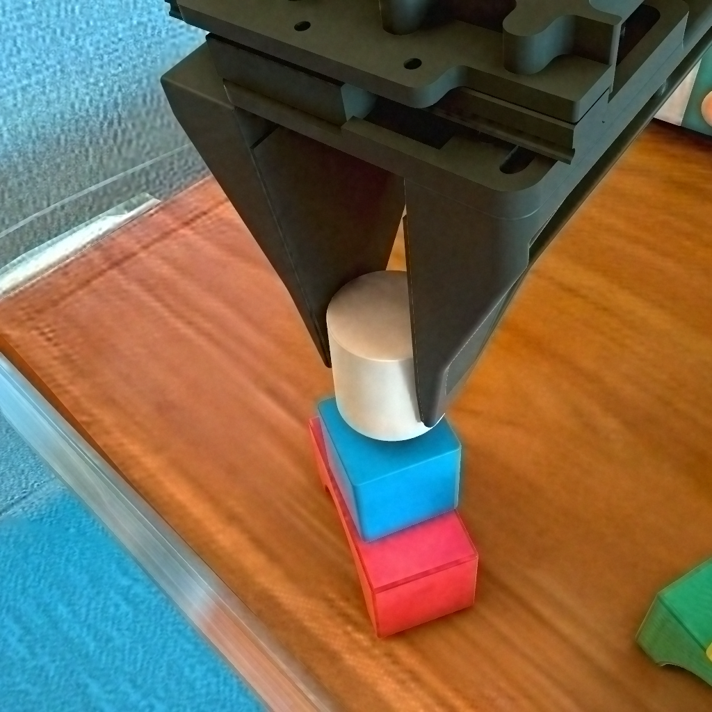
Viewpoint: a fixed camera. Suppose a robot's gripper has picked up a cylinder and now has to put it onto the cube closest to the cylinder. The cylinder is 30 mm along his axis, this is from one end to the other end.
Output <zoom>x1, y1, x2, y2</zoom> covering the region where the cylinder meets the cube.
<zoom>250, 280, 510, 540</zoom>
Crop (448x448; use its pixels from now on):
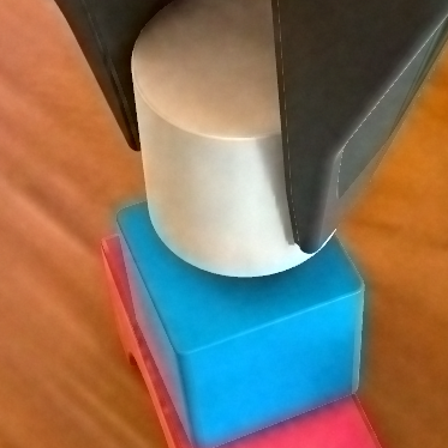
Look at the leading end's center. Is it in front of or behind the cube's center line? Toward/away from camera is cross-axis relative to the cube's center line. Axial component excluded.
behind
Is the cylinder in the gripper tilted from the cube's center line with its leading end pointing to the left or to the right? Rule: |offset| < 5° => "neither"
neither
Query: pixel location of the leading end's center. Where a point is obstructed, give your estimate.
(245, 198)
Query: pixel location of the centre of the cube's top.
(235, 248)
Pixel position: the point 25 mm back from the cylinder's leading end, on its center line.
(241, 81)
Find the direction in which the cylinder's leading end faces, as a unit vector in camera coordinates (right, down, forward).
[0.06, 0.66, 0.75]
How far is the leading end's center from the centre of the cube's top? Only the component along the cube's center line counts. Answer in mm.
8.5 mm
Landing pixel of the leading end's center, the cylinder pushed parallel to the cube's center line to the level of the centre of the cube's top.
(247, 233)
